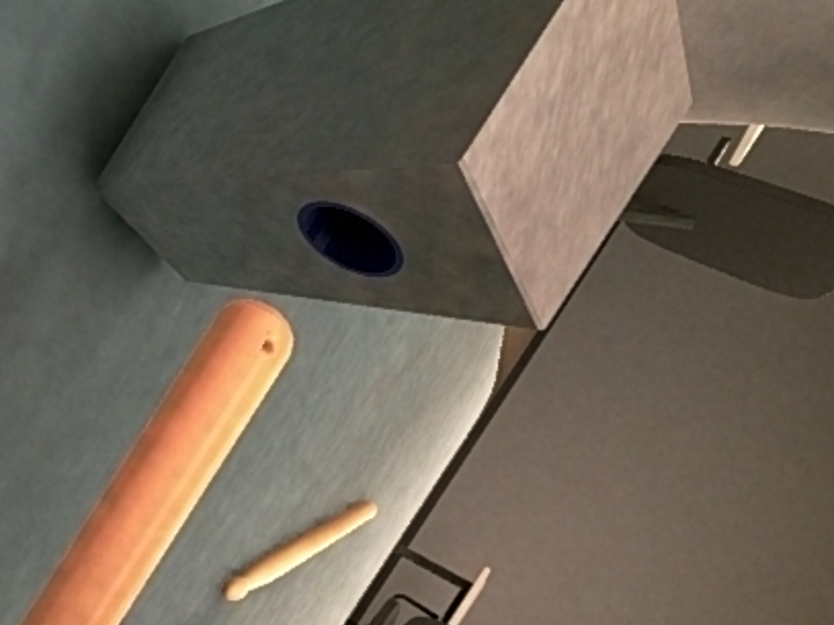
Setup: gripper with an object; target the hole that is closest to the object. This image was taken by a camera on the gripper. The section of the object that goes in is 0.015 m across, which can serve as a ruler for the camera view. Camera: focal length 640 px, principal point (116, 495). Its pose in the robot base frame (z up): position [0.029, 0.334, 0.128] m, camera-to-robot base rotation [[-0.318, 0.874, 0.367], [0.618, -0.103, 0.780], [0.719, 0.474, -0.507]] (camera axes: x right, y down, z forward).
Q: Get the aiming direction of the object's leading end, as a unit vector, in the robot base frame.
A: [-0.92, 0.40, 0.00]
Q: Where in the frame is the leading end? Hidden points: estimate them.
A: (268, 310)
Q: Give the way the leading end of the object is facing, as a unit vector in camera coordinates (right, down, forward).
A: [0.53, -0.84, -0.02]
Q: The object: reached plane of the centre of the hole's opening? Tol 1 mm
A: no
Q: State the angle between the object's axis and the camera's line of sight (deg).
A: 71°
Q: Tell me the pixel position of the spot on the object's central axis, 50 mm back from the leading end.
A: (118, 546)
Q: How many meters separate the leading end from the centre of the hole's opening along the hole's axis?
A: 0.0206 m
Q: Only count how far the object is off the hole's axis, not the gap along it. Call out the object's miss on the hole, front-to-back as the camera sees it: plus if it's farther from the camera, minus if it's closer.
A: -5.9 mm
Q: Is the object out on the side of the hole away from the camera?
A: No
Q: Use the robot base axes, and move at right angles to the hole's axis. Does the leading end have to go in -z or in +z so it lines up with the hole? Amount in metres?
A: +z, 0.0023 m
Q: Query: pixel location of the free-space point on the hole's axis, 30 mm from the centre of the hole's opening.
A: (261, 378)
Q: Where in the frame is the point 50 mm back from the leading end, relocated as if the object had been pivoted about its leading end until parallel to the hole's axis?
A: (117, 546)
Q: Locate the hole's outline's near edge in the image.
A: (364, 218)
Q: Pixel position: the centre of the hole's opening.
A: (348, 241)
